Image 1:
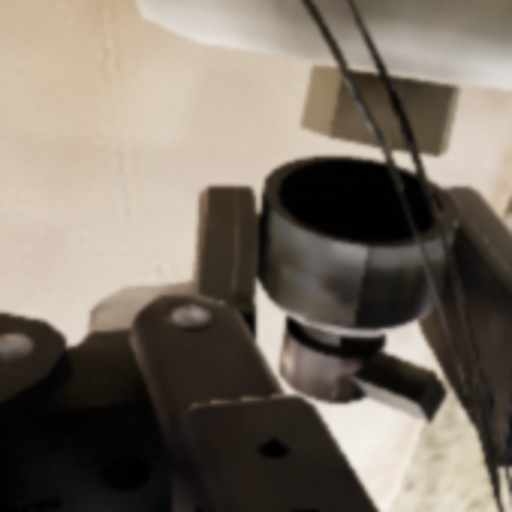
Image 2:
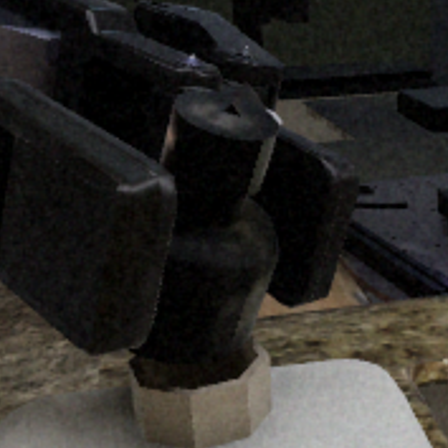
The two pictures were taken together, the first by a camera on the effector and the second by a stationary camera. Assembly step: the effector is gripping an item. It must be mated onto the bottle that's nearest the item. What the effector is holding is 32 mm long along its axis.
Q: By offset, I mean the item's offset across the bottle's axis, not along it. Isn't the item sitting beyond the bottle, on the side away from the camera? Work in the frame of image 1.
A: No
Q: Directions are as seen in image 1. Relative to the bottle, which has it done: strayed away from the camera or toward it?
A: toward
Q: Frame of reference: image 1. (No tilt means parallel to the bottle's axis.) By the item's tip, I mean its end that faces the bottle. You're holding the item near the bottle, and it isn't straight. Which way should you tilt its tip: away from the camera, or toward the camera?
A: away
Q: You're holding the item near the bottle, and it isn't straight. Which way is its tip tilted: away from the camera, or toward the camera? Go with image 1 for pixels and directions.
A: toward
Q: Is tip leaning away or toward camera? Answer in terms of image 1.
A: toward
